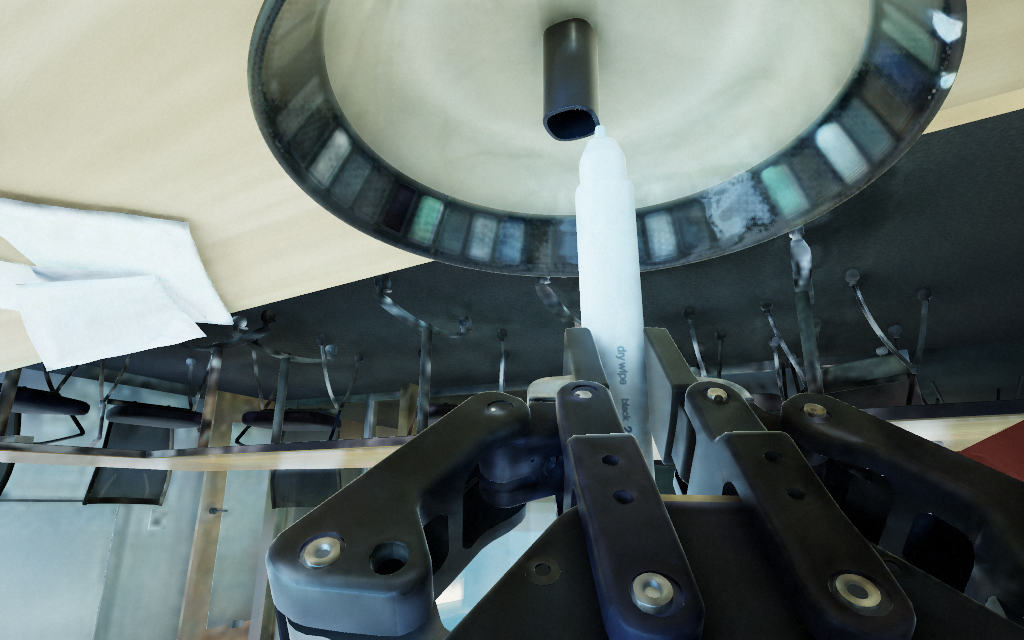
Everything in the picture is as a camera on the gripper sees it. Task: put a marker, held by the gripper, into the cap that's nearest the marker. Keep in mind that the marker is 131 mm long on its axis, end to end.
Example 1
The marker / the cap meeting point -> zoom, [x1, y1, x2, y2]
[500, 70, 670, 240]
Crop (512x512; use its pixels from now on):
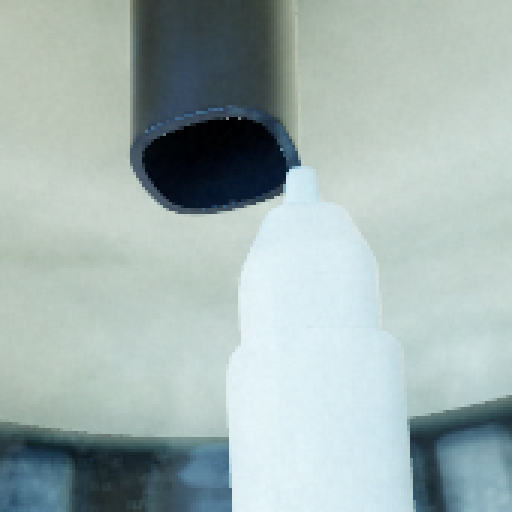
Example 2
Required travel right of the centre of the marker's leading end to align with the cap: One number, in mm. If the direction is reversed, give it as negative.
-9
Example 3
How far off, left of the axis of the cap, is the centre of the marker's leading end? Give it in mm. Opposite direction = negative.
-9
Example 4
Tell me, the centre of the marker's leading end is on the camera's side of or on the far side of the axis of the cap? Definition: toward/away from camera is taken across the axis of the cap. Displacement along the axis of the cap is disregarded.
Far side
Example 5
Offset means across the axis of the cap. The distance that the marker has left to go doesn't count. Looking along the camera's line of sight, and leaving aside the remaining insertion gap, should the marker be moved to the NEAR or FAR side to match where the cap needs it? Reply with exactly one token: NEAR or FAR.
NEAR
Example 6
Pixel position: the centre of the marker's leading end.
(300, 170)
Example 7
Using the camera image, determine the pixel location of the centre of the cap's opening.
(215, 164)
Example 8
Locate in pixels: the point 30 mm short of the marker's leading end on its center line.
(315, 413)
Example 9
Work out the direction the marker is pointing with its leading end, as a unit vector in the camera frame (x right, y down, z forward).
[0.00, -0.95, 0.32]
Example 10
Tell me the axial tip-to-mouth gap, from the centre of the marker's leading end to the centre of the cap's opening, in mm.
0 mm
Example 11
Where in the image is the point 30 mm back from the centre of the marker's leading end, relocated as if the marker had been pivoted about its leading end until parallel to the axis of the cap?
(311, 416)
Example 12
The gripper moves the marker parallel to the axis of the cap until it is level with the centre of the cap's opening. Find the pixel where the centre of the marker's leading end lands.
(300, 168)
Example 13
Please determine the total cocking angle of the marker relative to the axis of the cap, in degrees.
1°
